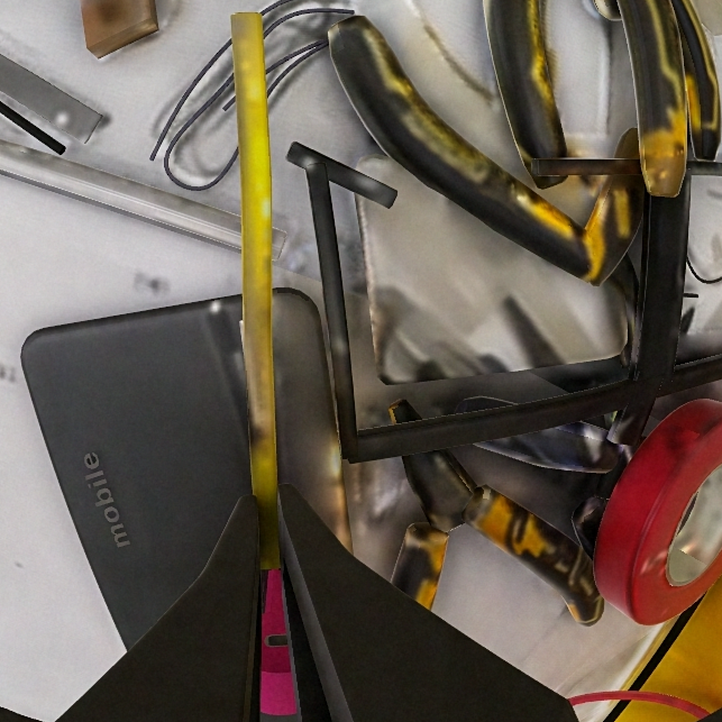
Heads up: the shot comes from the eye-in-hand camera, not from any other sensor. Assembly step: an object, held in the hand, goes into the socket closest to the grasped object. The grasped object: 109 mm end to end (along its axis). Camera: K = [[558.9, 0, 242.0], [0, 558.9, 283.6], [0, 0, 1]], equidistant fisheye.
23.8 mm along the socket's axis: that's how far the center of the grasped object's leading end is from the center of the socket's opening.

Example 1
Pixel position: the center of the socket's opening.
x=280, y=640
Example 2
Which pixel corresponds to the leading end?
x=269, y=566
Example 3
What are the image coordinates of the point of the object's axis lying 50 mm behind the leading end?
x=262, y=360
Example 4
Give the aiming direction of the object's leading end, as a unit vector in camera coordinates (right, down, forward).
[0.05, 0.96, 0.27]
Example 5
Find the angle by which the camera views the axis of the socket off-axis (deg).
43.6°
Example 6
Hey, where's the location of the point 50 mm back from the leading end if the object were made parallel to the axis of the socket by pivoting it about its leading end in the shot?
x=256, y=350
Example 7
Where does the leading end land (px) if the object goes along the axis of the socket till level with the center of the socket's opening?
x=274, y=639
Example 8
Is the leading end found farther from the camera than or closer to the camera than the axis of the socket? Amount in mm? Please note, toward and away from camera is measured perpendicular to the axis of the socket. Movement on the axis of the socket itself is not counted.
farther, 1 mm
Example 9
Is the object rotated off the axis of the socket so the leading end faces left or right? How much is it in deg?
left, 1.1°
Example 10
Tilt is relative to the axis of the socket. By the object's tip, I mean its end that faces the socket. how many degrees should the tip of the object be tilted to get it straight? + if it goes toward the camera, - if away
+5.7°
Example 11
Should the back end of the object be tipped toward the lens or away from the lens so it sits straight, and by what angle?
Away from the lens, 5.7°
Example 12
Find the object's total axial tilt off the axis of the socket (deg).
5.8°
